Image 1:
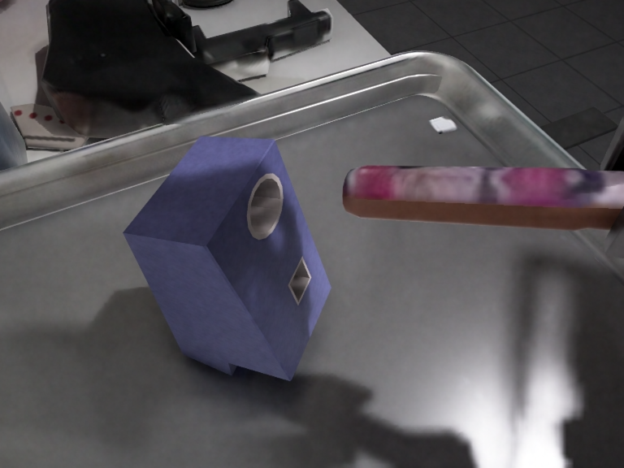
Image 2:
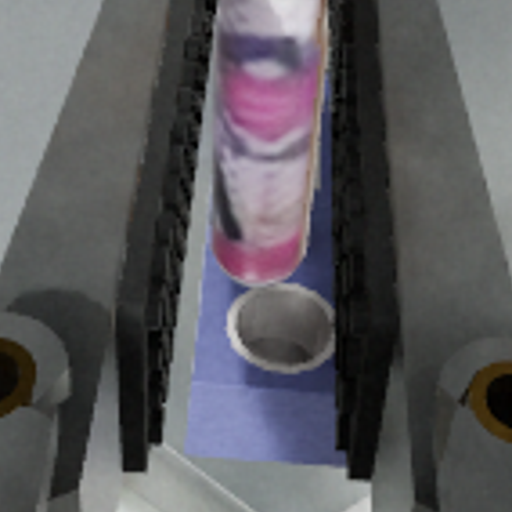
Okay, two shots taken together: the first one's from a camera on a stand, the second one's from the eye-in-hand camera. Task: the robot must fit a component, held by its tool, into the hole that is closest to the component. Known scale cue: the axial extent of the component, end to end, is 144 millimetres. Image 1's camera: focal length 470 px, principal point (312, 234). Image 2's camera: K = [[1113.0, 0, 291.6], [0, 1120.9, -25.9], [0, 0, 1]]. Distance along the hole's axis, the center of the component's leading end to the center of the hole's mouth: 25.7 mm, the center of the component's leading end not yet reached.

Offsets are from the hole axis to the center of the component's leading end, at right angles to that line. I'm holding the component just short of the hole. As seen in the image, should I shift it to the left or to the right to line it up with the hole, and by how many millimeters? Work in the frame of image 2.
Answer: To the right, 7 mm
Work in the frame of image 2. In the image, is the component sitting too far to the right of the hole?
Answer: No
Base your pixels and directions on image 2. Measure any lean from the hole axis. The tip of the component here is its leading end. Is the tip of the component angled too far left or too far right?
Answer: Too far right
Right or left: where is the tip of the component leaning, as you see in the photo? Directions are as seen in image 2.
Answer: right
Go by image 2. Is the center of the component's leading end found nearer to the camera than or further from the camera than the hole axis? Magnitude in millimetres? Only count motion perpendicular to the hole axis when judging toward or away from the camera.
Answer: Nearer, 3 mm
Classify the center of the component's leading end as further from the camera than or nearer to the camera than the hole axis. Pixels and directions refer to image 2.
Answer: Nearer
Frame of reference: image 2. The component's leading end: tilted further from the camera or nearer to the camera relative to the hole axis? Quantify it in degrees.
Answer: Further, 1.2 degrees
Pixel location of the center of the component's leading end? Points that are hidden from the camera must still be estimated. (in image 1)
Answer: (349, 191)
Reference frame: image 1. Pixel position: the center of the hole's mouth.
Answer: (266, 206)
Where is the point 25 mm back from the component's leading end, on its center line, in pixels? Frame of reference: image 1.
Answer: (436, 194)
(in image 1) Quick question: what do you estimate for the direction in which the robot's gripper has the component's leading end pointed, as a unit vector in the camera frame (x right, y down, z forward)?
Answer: [-0.91, -0.07, 0.41]
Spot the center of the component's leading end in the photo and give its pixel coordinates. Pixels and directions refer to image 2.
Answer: (257, 259)
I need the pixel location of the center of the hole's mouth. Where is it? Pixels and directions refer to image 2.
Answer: (283, 326)
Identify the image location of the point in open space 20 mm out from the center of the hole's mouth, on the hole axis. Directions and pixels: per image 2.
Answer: (295, 268)
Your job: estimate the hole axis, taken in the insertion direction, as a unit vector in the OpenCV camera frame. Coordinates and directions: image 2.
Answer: [-0.11, 0.73, 0.67]
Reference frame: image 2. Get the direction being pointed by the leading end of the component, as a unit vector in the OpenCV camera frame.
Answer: [-0.06, 0.73, 0.68]
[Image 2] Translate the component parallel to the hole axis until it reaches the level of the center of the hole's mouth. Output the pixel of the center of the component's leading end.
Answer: (245, 335)
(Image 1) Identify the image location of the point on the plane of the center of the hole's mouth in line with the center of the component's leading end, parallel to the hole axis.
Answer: (273, 184)
